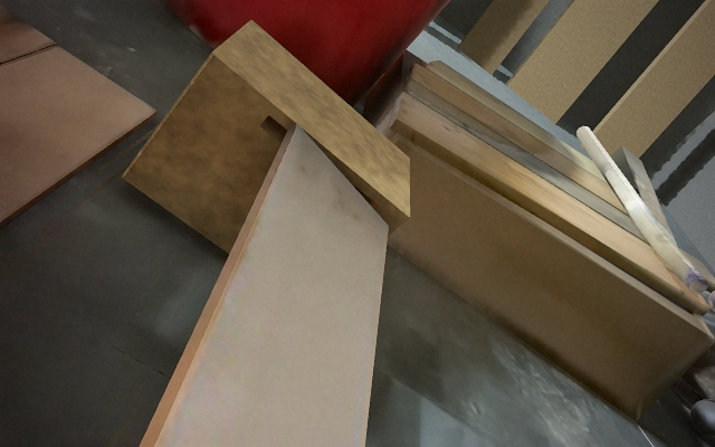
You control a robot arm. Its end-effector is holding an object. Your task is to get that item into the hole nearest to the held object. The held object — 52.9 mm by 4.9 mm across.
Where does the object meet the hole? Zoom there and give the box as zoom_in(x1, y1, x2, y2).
zoom_in(170, 37, 580, 447)
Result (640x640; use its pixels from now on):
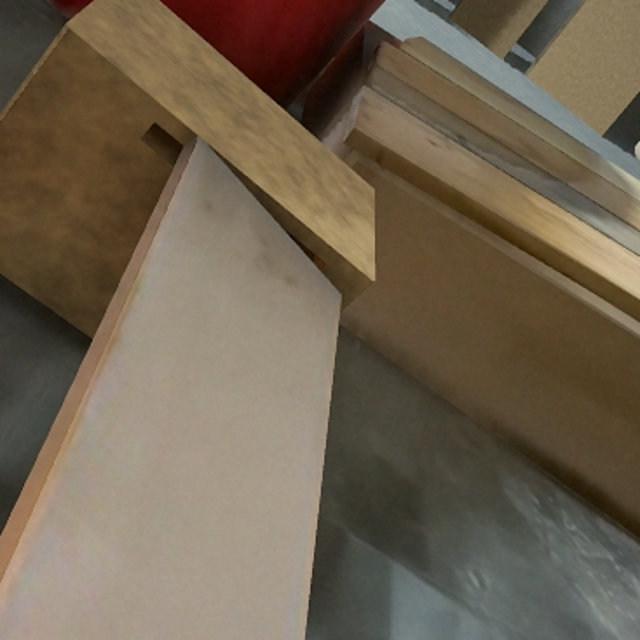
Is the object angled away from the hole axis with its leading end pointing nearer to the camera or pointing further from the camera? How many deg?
3° nearer
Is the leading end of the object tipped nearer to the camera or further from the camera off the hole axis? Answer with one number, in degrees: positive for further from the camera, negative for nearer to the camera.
-3
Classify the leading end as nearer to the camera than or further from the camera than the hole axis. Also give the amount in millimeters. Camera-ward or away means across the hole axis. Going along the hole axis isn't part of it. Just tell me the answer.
2 mm further
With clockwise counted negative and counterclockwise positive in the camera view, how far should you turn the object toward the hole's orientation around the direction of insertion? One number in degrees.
+9°
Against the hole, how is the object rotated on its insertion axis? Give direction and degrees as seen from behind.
Clockwise 9°
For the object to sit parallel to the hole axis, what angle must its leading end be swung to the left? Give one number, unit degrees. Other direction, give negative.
0
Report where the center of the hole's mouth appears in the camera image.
(236, 203)
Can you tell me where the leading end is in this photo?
(266, 223)
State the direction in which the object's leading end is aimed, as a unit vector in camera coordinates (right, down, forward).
[0.10, -0.56, 0.82]
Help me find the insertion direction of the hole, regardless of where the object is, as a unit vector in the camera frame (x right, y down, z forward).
[0.08, -0.51, 0.85]
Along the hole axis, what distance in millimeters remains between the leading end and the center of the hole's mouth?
3 mm
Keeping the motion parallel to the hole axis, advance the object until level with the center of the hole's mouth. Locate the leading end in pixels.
(267, 218)
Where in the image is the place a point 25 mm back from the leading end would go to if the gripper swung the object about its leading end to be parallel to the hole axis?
(254, 275)
